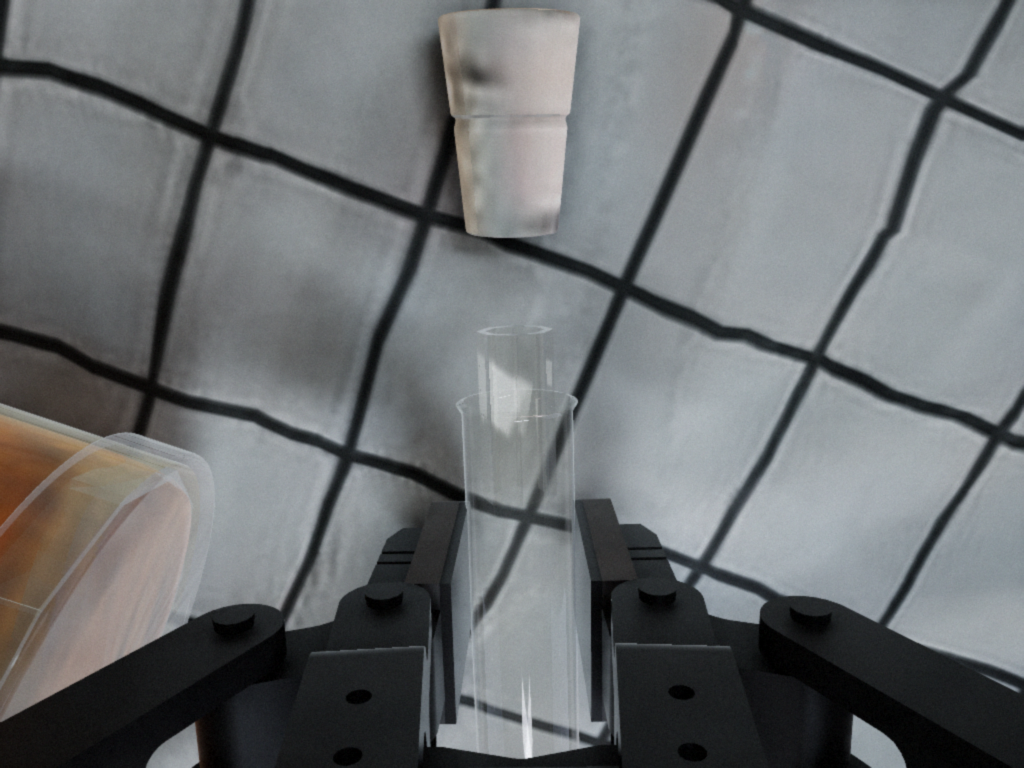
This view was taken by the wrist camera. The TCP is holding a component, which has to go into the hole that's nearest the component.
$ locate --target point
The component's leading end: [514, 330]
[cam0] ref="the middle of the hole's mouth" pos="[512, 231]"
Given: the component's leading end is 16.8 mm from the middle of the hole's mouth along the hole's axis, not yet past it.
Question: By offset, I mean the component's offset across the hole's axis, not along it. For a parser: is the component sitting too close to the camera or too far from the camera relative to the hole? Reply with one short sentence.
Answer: It is too far from the camera.
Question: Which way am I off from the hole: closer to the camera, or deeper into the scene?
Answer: Deeper into the scene.
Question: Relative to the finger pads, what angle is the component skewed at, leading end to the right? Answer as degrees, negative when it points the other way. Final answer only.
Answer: -0.7
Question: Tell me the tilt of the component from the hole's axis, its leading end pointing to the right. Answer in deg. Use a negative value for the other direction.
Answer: -1.0
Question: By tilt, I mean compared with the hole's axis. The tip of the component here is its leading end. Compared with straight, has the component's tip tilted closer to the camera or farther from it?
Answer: Farther from the camera.
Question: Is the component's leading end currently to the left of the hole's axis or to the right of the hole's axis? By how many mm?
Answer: 0 mm
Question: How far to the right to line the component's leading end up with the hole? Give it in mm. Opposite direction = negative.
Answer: 0
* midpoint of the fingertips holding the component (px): [522, 565]
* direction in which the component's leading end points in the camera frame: [-0.03, -0.98, -0.20]
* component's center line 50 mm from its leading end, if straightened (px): [518, 590]
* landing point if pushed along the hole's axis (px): [513, 230]
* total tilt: 6.3°
